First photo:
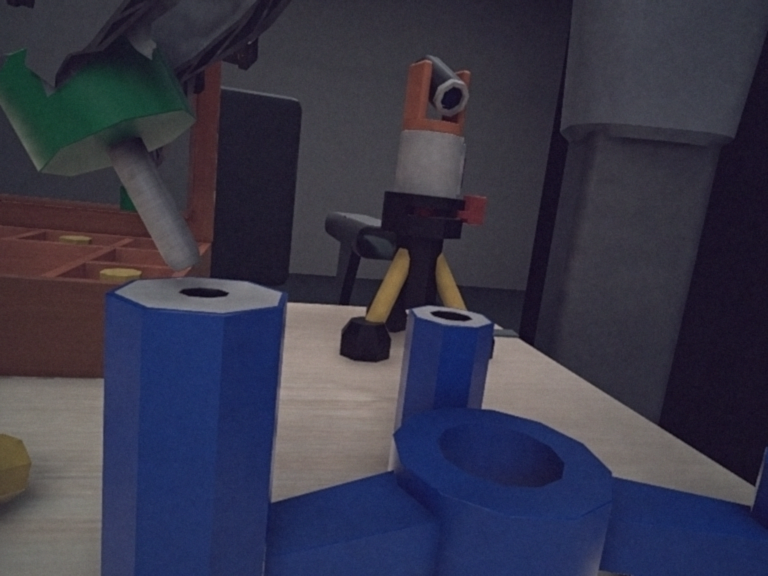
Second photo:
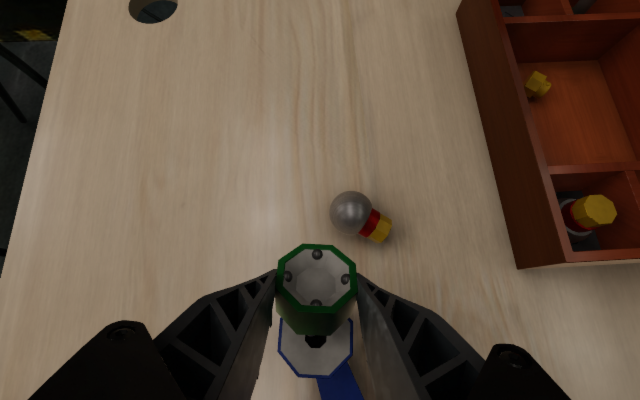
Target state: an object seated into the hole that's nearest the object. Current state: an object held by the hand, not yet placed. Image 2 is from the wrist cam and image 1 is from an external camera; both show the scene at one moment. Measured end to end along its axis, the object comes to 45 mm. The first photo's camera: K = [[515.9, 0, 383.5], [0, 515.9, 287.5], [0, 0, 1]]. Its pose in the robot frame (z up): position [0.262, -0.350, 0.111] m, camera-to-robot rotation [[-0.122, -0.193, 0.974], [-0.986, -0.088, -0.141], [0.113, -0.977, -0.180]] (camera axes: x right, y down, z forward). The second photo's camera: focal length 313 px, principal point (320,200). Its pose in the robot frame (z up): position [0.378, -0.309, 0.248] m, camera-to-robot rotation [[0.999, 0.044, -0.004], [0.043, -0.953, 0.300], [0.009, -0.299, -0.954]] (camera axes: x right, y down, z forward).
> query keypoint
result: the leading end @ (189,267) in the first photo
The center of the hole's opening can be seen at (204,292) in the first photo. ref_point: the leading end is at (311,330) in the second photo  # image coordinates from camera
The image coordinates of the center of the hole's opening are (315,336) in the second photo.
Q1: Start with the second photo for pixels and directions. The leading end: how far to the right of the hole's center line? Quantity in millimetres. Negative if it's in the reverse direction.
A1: -2.3
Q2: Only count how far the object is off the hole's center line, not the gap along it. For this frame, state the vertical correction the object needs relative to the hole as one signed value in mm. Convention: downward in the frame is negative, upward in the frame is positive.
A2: -3.1 mm
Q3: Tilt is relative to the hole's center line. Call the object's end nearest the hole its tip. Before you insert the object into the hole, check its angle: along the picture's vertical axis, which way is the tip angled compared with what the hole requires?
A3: Down
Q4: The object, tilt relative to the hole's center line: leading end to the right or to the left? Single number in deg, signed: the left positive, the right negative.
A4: 3
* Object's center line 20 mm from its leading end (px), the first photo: (143,181)
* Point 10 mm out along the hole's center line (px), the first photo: (206,248)
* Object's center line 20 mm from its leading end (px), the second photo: (313,309)
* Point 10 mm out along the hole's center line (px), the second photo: (315,339)
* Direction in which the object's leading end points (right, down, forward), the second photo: [-0.07, 0.74, 0.67]
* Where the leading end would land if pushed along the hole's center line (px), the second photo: (311,329)
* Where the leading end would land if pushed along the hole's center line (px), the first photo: (187,293)
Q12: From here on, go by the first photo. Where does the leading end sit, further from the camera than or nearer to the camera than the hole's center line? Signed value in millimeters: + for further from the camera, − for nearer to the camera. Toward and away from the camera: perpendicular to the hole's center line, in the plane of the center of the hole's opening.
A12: -1.7
